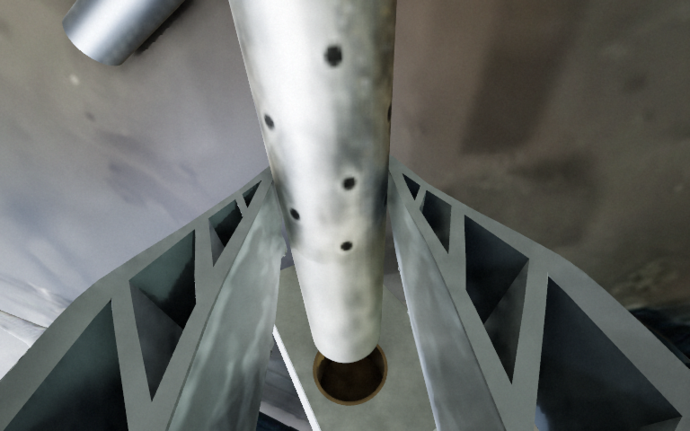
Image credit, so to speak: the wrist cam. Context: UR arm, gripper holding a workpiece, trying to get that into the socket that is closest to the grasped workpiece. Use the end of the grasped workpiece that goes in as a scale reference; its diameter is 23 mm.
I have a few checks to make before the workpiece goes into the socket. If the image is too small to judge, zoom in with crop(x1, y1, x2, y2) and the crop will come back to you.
crop(150, 61, 520, 431)
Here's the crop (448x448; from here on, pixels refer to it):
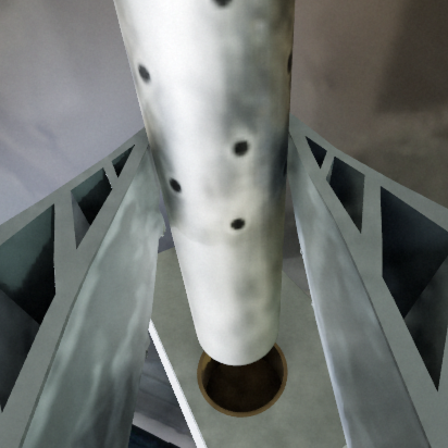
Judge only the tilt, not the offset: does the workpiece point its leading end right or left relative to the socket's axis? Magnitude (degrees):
0.0 deg
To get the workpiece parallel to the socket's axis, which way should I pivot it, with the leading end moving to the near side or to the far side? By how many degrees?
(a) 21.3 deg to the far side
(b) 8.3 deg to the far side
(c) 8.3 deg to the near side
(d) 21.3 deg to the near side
c
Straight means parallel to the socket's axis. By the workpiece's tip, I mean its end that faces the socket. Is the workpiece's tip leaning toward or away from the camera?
It's leaning away from the camera.
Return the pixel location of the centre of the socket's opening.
(242, 368)
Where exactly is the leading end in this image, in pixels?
(237, 323)
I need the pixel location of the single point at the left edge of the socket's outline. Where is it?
(200, 373)
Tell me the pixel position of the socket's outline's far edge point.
(238, 332)
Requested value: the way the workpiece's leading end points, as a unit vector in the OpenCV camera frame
[0.05, 0.77, 0.64]
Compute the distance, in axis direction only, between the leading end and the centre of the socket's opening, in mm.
21 mm
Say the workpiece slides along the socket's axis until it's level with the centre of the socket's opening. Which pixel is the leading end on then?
(241, 367)
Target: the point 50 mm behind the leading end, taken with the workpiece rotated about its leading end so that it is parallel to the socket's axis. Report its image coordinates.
(222, 164)
